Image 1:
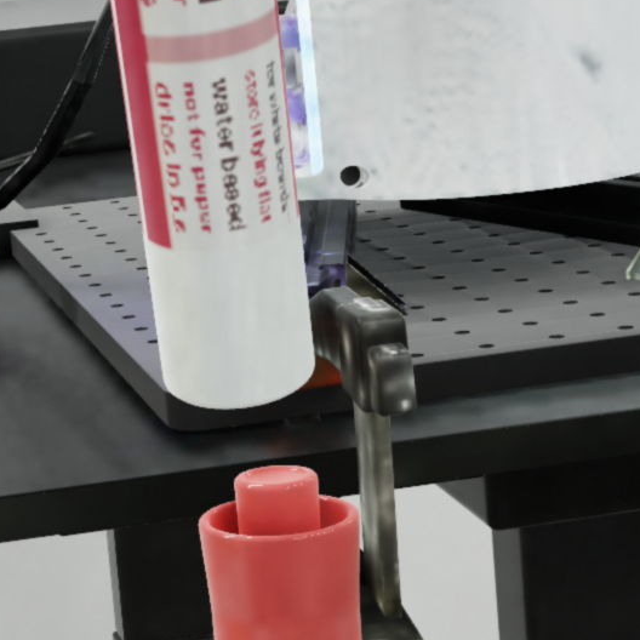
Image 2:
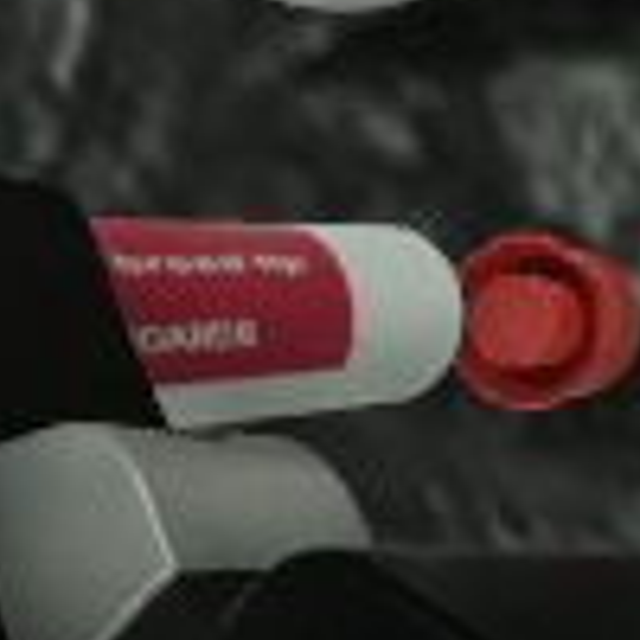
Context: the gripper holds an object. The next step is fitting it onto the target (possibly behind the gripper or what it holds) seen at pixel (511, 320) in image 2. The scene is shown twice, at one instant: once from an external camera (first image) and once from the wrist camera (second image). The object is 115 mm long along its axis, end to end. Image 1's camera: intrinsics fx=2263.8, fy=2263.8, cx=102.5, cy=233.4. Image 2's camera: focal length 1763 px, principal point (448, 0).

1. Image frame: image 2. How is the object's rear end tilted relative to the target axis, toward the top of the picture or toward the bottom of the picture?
Down
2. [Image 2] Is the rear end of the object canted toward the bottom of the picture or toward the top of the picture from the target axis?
Down
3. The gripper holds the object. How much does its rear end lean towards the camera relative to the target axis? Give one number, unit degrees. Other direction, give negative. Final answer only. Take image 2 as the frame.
-14
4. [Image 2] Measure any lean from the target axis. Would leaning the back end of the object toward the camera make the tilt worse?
No
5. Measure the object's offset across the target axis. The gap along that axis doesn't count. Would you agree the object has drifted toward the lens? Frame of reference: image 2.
No
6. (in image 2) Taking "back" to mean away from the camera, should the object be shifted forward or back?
forward
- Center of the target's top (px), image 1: (275, 474)
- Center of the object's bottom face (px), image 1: (239, 375)
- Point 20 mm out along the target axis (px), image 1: (262, 305)
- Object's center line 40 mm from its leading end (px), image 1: (197, 35)
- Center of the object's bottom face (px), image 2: (393, 313)
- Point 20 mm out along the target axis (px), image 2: (455, 319)
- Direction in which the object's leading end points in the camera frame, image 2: [0.53, 0.12, 0.84]
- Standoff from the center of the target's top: 14 mm
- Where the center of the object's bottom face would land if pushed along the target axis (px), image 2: (435, 314)
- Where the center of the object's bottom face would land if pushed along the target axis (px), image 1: (248, 494)
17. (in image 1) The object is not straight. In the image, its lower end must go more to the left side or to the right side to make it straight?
left
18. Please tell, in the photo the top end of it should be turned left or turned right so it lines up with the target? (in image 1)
right
